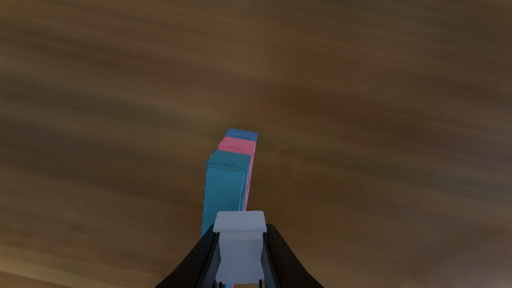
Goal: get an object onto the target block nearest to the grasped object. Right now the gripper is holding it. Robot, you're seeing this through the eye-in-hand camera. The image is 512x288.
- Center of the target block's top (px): [221, 205]
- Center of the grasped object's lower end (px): [240, 232]
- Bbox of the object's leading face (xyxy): [217, 210, 263, 253]
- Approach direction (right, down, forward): [0.08, -0.31, 0.95]
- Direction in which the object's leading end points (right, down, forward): [-0.05, -0.13, 0.99]
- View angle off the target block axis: 35°
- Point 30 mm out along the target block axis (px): [203, 252]
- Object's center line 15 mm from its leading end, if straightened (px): [235, 258]

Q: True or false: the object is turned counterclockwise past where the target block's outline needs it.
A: True

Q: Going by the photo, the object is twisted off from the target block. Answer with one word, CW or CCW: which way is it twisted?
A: CCW

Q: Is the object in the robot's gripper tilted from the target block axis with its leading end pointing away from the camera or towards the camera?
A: Away

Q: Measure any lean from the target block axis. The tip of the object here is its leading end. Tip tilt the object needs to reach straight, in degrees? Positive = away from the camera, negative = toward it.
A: -12°

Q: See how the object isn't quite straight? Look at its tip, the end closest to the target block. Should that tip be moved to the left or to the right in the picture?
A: Right

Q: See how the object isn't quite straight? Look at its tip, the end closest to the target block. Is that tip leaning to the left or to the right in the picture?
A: Left

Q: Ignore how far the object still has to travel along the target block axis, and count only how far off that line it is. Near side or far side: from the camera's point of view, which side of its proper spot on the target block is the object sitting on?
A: Far side
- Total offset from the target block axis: 12.4 mm
